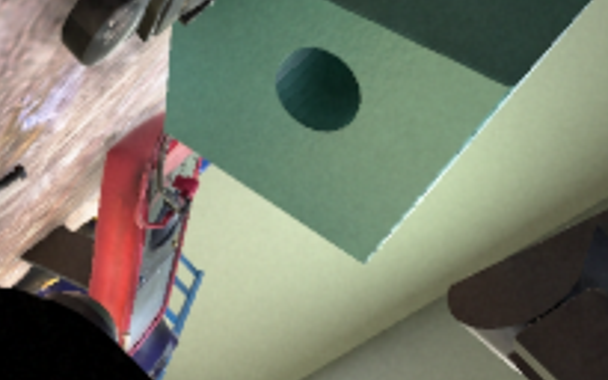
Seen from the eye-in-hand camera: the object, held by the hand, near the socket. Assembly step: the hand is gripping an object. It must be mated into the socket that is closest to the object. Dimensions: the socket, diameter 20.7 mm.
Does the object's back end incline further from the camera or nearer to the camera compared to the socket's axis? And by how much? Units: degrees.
nearer, 16°

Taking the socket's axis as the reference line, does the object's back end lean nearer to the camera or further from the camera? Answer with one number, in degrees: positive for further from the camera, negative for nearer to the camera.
-16

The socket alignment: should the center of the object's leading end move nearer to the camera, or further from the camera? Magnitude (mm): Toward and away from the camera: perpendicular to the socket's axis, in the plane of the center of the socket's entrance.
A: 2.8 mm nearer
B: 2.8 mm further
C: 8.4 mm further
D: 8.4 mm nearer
D

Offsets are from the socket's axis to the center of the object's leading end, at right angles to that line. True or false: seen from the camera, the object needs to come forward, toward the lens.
True

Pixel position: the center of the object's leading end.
(90, 316)

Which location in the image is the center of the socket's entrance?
(315, 91)

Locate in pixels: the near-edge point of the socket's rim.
(345, 62)

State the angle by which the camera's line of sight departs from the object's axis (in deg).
61°

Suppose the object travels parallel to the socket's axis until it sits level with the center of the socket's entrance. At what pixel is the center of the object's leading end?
(297, 114)
